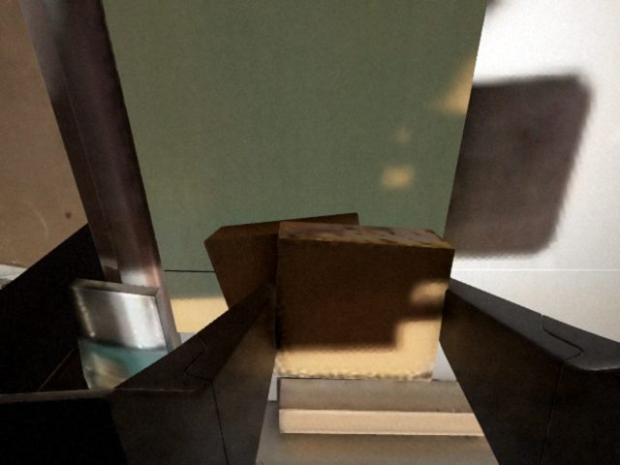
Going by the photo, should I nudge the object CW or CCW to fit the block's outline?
Nudge it 14.2° CCW.

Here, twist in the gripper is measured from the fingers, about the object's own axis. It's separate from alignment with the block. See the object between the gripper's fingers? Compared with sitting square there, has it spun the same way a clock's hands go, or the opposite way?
It has spun the same way as a clock's hands, by 7.0°.

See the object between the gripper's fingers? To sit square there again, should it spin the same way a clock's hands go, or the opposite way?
It should spin the opposite way to a clock's hands, by 7.0°.

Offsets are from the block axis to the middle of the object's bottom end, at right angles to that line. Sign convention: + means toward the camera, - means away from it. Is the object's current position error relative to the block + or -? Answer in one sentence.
The error is +.

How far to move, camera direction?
3.1 mm away from the camera.

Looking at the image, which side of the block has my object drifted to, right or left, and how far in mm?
Right, 18.2 mm

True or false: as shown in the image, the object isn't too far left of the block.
True
